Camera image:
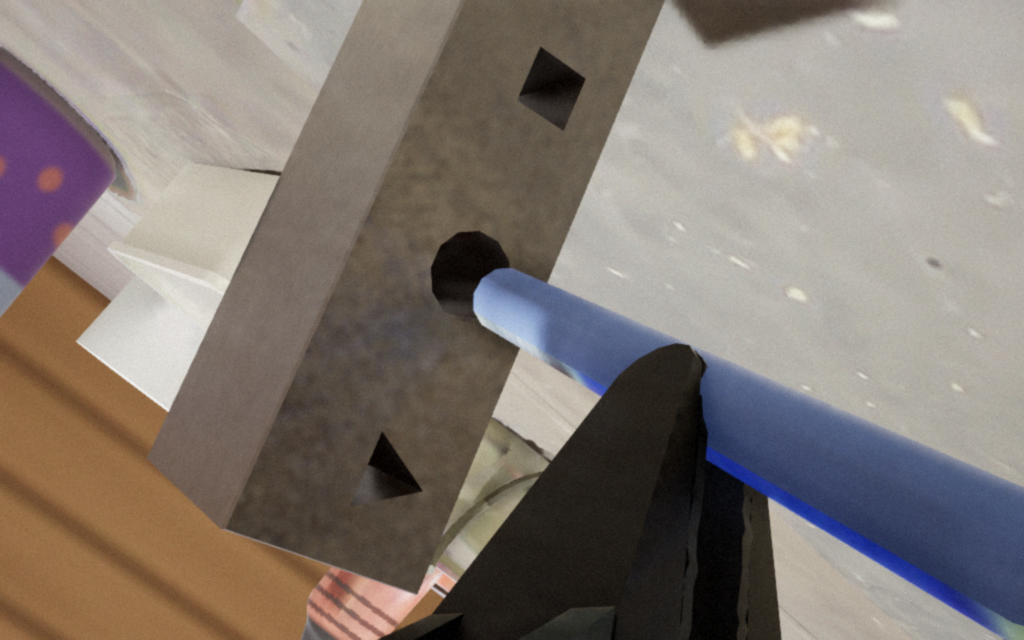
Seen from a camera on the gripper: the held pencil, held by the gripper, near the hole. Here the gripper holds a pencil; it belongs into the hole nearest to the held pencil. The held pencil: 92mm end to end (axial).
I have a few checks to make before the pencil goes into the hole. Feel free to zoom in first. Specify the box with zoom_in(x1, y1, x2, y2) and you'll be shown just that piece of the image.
zoom_in(350, 180, 630, 460)
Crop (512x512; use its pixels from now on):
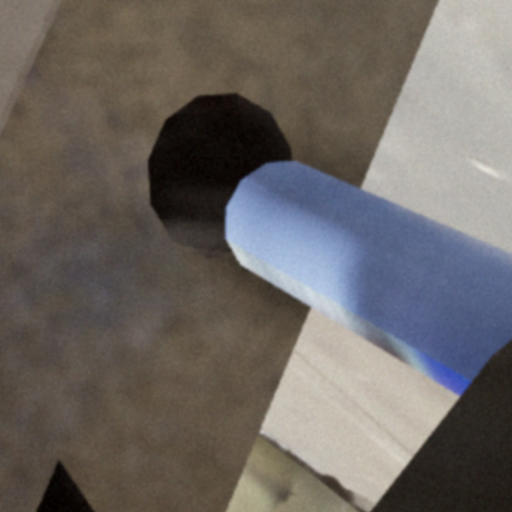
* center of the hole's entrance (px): x=222, y=175
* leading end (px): x=280, y=219
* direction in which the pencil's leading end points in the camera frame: [-0.39, -0.21, 0.90]
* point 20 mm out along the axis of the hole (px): x=369, y=182
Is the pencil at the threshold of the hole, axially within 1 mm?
no
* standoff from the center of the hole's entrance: 9 mm
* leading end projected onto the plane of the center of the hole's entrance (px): x=222, y=214
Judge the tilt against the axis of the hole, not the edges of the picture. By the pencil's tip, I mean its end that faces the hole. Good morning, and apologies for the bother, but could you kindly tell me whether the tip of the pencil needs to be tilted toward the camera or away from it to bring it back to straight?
Toward
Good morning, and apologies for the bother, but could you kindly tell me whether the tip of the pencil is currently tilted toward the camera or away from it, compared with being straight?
Away
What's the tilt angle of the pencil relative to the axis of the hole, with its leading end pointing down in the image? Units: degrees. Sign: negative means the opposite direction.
-9
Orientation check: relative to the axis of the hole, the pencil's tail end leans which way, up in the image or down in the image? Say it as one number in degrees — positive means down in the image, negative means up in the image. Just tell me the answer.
9
